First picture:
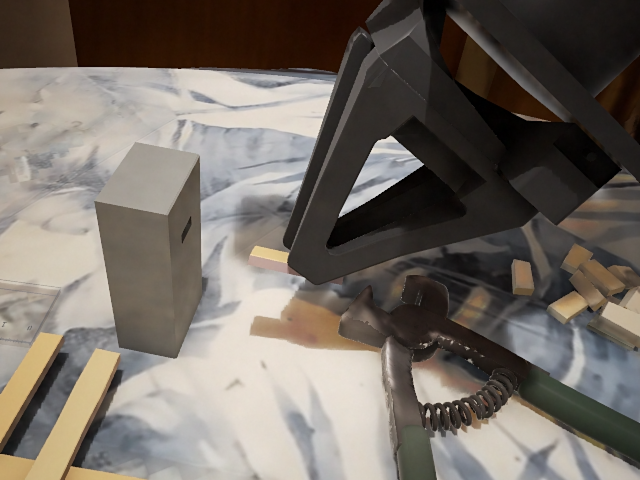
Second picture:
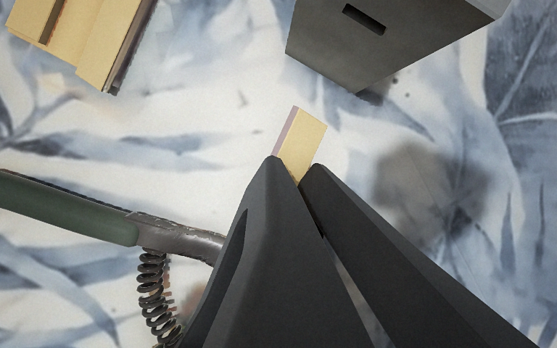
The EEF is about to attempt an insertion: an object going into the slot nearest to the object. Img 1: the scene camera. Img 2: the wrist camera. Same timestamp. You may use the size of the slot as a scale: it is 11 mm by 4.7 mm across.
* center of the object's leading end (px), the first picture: (249, 254)
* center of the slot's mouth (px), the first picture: (186, 229)
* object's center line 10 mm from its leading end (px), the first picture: (277, 260)
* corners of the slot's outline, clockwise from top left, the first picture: (191, 214), (191, 224), (181, 244), (181, 234)
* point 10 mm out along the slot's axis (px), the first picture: (214, 234)
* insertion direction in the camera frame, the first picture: [-0.98, -0.19, 0.03]
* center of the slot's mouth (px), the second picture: (364, 20)
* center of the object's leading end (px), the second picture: (312, 113)
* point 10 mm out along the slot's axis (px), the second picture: (342, 60)
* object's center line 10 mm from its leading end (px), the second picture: (295, 149)
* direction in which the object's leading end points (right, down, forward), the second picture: [0.41, -0.89, -0.20]
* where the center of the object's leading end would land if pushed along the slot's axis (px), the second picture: (357, 32)
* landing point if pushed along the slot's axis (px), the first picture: (187, 242)
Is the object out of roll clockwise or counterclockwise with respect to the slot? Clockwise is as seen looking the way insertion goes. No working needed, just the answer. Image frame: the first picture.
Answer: clockwise
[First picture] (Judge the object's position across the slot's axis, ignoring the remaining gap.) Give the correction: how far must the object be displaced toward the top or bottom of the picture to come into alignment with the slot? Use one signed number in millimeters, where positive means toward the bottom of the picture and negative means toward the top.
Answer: -4.3 mm
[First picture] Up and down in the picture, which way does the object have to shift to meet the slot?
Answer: Up
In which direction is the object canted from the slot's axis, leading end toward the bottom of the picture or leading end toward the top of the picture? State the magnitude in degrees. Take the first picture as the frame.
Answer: 2° up
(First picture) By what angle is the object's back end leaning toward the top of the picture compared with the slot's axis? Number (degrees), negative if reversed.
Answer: -2
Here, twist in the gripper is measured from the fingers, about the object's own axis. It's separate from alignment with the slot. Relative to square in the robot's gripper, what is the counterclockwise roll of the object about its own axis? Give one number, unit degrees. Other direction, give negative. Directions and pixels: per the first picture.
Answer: -9
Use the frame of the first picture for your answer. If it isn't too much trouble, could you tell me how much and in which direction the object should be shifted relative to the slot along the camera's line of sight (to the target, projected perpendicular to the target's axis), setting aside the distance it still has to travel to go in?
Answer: 4.8 mm toward the camera
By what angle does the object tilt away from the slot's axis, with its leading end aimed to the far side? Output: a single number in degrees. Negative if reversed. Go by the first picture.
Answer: -8
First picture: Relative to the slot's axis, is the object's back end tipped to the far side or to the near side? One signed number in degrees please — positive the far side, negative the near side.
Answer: 8
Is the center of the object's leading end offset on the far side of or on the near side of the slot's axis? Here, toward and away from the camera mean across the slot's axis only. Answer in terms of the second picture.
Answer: far side
